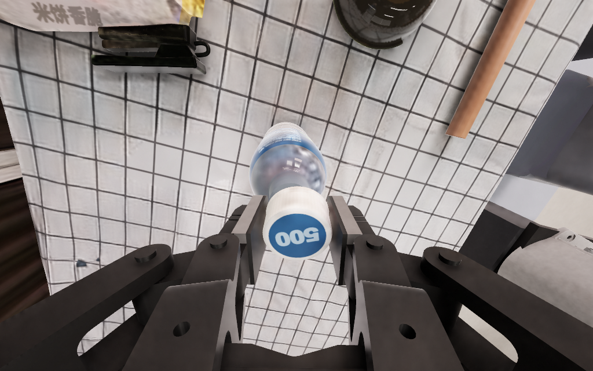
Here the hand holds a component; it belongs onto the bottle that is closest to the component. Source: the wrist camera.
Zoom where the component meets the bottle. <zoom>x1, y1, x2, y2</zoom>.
<zoom>230, 150, 350, 270</zoom>
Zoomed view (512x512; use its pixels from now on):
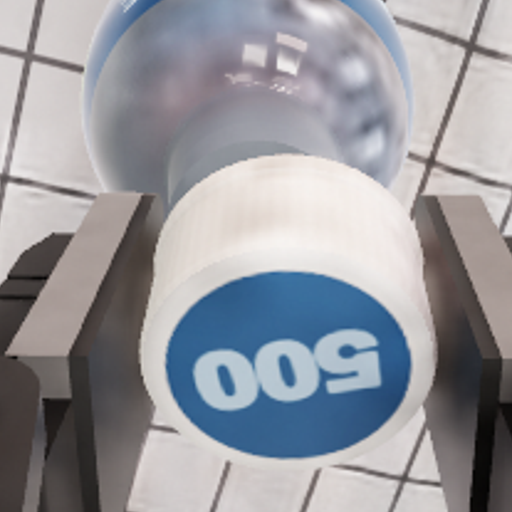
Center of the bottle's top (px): (257, 225)
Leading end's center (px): (288, 270)
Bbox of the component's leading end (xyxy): [155, 154, 421, 371]
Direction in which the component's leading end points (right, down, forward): [0.01, -0.47, 0.88]
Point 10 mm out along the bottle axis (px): (260, 259)
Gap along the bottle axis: 18.4 mm
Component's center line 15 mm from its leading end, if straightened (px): (298, 341)
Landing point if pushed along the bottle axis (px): (280, 205)

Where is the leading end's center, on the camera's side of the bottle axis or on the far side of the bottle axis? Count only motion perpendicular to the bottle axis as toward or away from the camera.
Camera's side

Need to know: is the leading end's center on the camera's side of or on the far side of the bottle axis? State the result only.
Camera's side

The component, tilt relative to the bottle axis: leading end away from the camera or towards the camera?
Towards

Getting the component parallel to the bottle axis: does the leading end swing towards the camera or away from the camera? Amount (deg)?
Away, 7°
